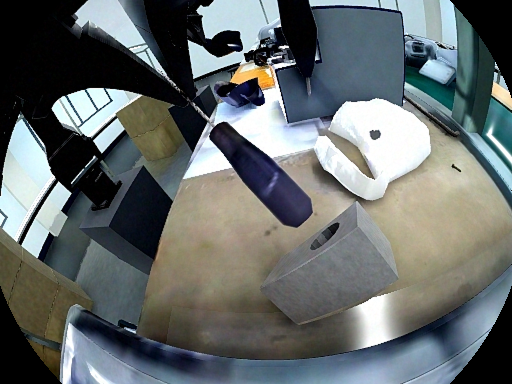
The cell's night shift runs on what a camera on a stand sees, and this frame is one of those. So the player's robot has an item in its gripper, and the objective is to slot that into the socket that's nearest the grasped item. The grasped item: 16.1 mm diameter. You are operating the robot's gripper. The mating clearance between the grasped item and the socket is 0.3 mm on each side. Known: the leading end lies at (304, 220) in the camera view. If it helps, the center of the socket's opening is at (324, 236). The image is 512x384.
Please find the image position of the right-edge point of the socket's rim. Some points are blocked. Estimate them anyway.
(338, 222)

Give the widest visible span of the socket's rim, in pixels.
39

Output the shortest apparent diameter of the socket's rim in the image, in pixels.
10

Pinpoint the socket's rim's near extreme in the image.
(328, 240)

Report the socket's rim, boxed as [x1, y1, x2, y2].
[309, 222, 339, 250]

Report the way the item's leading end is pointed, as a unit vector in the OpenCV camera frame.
[0.67, 0.72, -0.18]

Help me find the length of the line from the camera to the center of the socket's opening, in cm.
8.1 cm

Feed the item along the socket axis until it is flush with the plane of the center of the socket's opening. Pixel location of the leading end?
(321, 239)

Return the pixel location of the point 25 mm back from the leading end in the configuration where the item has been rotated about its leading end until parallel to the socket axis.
(263, 176)

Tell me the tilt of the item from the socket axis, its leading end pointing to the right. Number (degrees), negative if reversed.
0

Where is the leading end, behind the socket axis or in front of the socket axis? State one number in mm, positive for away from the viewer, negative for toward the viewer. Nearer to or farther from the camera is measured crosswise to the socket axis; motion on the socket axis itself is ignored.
-0.4
